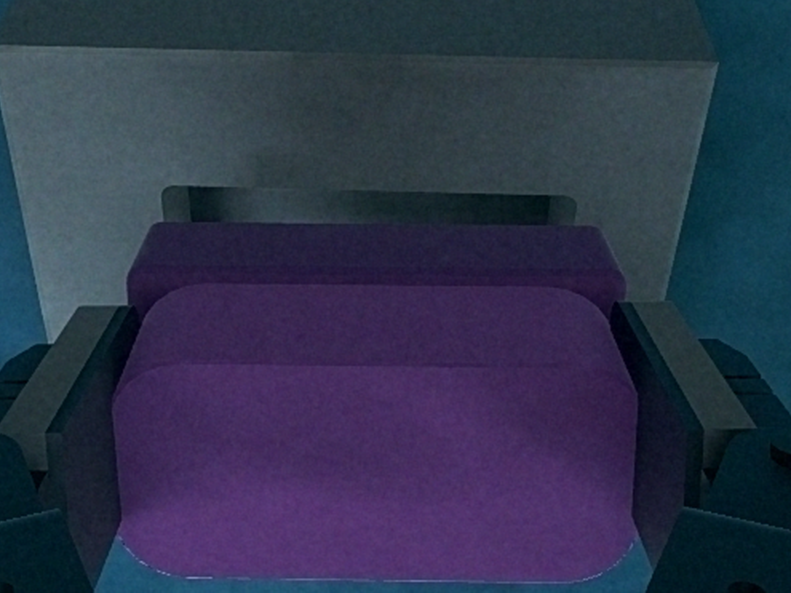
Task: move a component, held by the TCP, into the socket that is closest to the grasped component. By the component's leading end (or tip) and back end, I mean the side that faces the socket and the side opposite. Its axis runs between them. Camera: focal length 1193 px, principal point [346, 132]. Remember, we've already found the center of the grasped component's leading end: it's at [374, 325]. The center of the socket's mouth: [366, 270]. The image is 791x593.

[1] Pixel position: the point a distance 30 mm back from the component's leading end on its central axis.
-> [375, 436]
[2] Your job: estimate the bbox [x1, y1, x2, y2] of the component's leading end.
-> [146, 220, 605, 425]
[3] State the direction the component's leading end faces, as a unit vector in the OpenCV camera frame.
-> [0.02, -0.30, 0.95]
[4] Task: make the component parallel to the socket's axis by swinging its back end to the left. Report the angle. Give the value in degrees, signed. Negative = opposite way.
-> 1
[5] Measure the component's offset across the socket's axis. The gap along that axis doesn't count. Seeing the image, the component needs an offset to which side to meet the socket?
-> The left
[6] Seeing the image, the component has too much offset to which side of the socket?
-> The right
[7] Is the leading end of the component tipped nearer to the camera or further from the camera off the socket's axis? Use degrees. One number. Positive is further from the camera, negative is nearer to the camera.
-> 19
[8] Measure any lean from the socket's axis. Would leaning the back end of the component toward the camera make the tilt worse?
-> Yes
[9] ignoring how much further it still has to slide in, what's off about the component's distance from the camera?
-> it's too close
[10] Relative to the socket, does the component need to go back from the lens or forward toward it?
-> Back from the lens, 14 mm.
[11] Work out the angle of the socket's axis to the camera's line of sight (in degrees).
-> 43°
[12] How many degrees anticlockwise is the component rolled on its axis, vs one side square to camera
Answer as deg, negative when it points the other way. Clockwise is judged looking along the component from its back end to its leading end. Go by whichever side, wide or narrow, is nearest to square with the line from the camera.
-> -1
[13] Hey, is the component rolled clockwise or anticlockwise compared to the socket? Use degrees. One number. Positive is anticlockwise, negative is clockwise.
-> 1
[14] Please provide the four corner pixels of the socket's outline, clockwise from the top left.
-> [159, 185], [578, 195], [554, 347], [176, 336]
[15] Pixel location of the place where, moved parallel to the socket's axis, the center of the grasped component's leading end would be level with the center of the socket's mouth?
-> [376, 208]
